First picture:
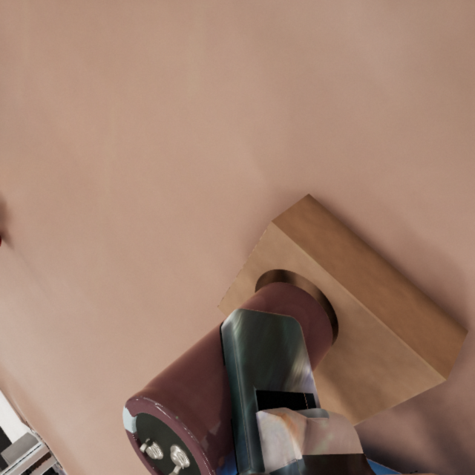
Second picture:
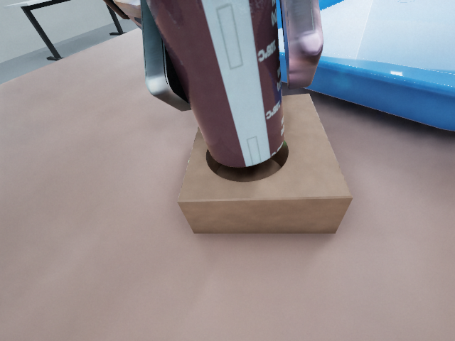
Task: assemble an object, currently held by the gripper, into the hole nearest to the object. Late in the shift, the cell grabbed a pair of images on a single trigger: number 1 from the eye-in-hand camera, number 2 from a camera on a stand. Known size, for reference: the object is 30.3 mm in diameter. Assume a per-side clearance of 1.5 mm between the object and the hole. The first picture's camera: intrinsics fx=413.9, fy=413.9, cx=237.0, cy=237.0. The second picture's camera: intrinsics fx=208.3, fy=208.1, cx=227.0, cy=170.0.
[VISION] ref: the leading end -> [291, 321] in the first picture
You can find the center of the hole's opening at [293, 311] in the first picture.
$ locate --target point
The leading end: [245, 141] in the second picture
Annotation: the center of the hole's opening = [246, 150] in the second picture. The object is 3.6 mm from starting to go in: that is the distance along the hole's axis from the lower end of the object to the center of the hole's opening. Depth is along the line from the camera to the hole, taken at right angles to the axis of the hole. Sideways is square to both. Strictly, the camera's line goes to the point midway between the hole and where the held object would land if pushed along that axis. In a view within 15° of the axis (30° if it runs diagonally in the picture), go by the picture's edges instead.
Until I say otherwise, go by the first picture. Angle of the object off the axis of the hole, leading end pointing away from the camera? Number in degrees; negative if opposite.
6
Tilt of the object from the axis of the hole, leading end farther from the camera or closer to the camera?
Farther
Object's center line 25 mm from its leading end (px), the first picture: [250, 364]
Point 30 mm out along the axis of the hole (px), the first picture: [240, 367]
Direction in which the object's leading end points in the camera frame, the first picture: [0.58, -0.37, 0.72]
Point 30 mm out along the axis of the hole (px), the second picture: [239, 76]
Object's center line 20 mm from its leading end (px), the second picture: [234, 95]
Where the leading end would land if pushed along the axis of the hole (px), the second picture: [246, 147]
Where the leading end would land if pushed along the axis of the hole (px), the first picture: [297, 315]
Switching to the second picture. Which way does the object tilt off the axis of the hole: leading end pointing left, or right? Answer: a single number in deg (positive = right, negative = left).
6
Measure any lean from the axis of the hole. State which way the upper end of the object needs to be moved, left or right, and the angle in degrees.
Right, 6 degrees
